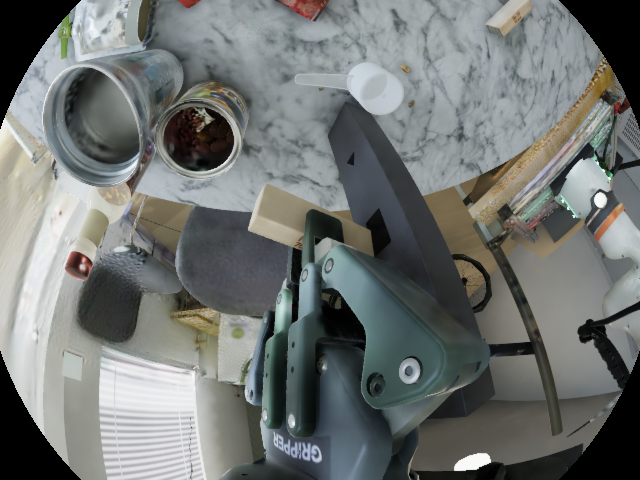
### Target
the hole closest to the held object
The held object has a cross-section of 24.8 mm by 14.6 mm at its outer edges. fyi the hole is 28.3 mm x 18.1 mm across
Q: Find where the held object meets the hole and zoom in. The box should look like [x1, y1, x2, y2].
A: [210, 130, 460, 380]
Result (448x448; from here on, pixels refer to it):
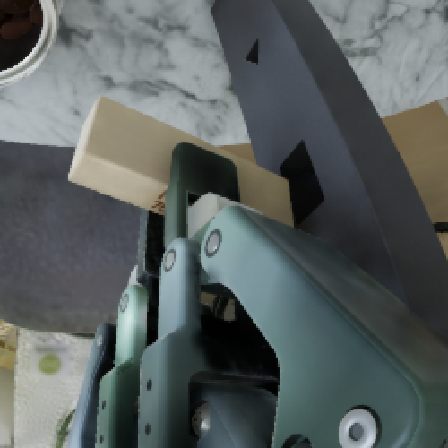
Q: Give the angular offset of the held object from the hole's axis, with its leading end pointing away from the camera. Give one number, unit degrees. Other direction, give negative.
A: 1
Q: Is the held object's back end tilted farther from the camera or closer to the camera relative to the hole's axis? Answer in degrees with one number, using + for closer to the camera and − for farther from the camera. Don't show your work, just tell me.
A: 1
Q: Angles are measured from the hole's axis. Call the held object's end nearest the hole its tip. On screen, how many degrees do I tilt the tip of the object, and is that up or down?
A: 13°, up
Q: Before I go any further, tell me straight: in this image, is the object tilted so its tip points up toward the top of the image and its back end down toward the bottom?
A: No
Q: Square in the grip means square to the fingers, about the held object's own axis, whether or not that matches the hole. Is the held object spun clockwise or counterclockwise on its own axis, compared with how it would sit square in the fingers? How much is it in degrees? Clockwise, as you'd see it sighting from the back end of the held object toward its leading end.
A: clockwise, 4°
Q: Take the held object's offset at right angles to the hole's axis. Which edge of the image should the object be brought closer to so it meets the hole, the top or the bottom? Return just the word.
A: top
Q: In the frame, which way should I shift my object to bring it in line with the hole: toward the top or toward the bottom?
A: top
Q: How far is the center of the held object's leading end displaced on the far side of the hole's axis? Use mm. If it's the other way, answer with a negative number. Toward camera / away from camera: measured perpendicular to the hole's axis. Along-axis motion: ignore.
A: -1.2
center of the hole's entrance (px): [300, 182]
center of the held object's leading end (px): [279, 216]
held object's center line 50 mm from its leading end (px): [156, 165]
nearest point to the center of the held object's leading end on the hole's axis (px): [282, 179]
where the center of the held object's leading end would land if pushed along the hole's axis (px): [297, 218]
